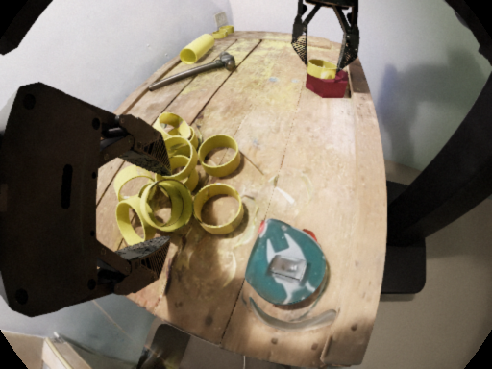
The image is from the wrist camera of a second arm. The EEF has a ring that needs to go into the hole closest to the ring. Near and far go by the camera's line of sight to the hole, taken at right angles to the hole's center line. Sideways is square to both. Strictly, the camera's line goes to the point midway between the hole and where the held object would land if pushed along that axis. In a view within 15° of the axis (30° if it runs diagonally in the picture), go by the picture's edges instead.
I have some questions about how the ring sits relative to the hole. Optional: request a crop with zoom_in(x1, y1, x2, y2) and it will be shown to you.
zoom_in(280, 20, 380, 120)
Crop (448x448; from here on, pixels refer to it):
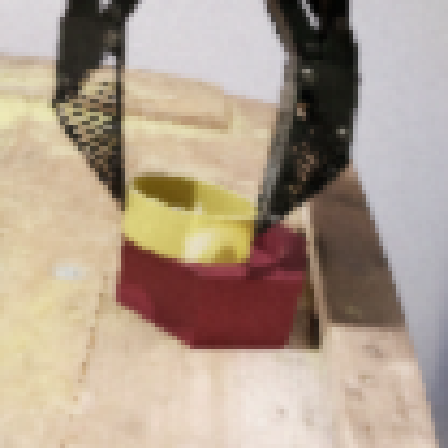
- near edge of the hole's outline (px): (216, 261)
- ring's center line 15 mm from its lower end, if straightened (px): (190, 207)
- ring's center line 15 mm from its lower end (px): (191, 206)
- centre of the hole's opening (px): (220, 233)
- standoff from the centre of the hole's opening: 4.5 mm
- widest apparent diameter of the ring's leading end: 130 px
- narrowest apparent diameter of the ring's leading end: 43 px
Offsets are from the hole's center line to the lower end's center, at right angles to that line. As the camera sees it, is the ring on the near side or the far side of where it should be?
the near side
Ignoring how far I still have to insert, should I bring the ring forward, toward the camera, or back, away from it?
I should bring it back.
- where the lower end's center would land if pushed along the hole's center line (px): (184, 249)
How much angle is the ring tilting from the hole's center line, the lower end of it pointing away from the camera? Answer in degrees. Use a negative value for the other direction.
-4.4
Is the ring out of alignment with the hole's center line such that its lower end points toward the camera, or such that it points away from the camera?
toward
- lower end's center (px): (185, 240)
